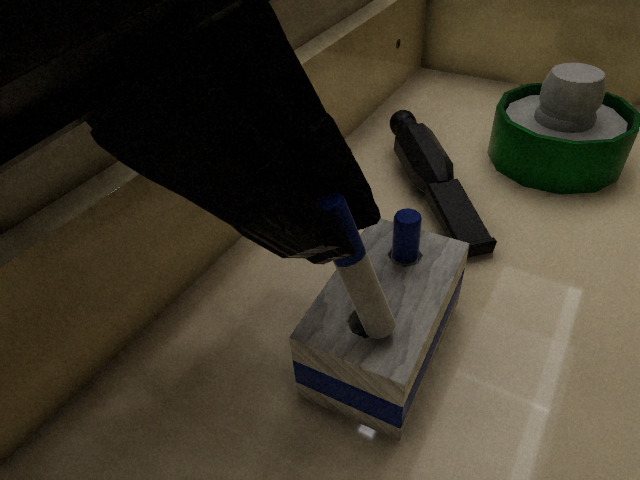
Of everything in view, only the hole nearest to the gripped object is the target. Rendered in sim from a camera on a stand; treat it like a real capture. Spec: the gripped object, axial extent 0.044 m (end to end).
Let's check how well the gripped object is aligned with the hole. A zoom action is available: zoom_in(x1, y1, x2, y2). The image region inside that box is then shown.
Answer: zoom_in(310, 260, 470, 420)
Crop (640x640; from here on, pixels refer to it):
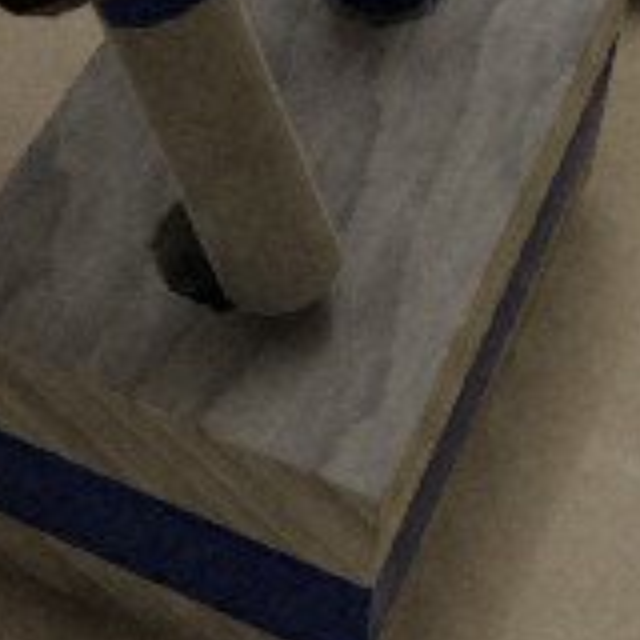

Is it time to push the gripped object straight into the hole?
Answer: No. Swing the gripped object's top 19° to the right and 6° nearer to the camera, pivoting on its bottom. Shift the gripped object 4 mm to the left and 4 mm further from the camera. Then push it straight in.

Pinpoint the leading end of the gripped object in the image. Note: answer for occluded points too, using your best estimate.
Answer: [283, 271]

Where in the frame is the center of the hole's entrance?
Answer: [224, 247]

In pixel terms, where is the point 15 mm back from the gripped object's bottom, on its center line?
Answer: [216, 118]

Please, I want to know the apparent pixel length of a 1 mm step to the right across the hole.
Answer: 13.6

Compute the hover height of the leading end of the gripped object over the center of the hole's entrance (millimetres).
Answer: 3

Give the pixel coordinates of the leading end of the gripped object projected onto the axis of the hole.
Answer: [224, 222]

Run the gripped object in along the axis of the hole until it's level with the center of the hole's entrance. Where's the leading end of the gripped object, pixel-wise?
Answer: [282, 296]
